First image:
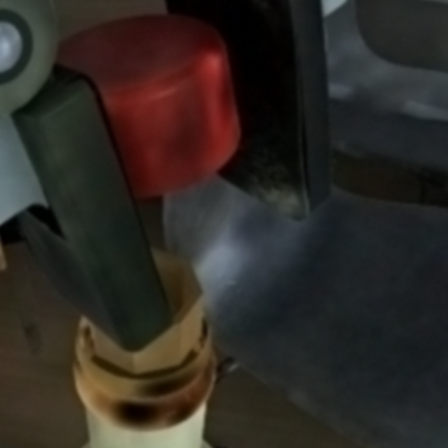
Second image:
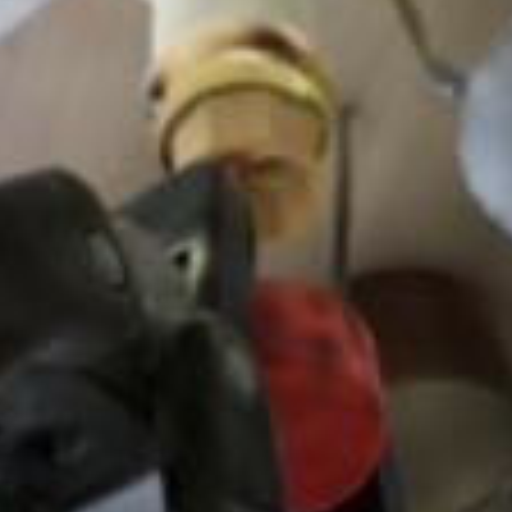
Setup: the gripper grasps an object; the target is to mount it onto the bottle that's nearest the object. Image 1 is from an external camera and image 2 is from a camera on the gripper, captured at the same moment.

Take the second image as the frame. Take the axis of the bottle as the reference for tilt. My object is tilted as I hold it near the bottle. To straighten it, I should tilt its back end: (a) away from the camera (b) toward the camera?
a
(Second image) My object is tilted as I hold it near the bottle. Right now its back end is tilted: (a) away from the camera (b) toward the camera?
b
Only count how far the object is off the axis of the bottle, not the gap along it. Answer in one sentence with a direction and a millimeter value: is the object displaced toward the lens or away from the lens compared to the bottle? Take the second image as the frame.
It is displaced 2.2 mm away from the lens.
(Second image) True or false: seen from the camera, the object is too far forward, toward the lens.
False
